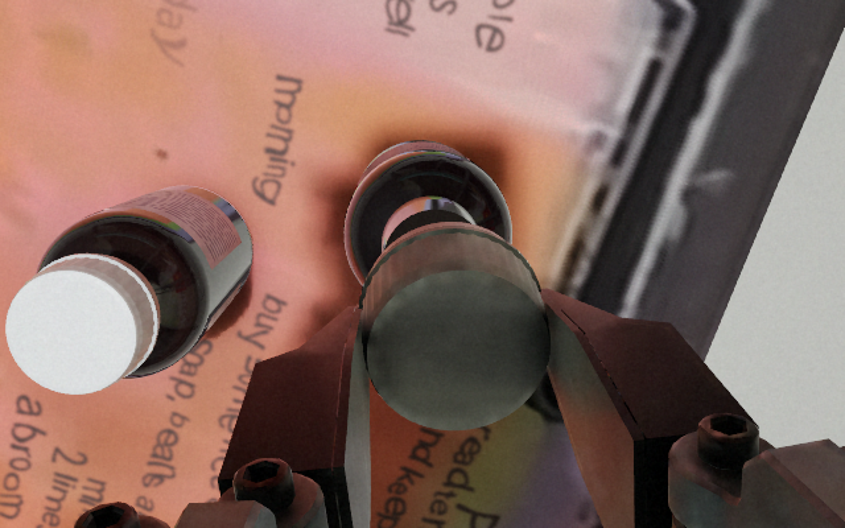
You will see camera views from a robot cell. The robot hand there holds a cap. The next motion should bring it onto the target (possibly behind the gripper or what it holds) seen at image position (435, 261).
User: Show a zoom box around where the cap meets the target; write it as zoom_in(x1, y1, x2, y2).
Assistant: zoom_in(290, 190, 550, 450)
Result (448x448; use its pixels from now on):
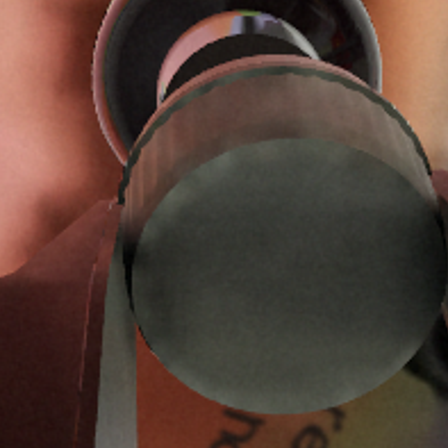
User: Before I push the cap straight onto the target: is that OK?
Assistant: No. Swing the cap's back end 12° toward the top of the picture, pivoting on its leading end. Then push it straight on.
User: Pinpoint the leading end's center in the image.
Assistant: (271, 188)
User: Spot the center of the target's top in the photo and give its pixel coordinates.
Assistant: (249, 122)
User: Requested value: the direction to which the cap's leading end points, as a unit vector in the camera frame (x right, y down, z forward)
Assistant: [-0.06, -0.40, 0.92]
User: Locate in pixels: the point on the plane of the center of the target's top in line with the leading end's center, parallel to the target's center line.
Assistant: (253, 126)
